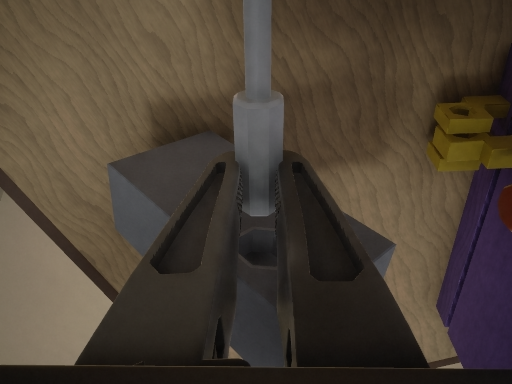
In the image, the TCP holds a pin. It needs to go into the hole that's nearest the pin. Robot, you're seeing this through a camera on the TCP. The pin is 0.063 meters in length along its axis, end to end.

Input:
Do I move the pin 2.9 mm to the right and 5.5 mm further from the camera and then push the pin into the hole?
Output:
Not yet. Tilt the pin's tail end 6 degrees to the right, pivoting on its leading end. Then make that move, and guide it straight in.
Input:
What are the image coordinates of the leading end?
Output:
(259,205)
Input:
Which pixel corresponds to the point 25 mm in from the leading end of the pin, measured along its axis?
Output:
(258,122)
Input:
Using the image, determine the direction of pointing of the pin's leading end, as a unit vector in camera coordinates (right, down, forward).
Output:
[0.01, 0.84, 0.54]
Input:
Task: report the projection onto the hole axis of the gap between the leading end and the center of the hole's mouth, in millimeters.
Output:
20.0 mm
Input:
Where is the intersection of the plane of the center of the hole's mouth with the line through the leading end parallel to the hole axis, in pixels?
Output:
(253,257)
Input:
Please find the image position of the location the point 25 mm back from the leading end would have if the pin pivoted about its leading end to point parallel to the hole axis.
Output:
(269,124)
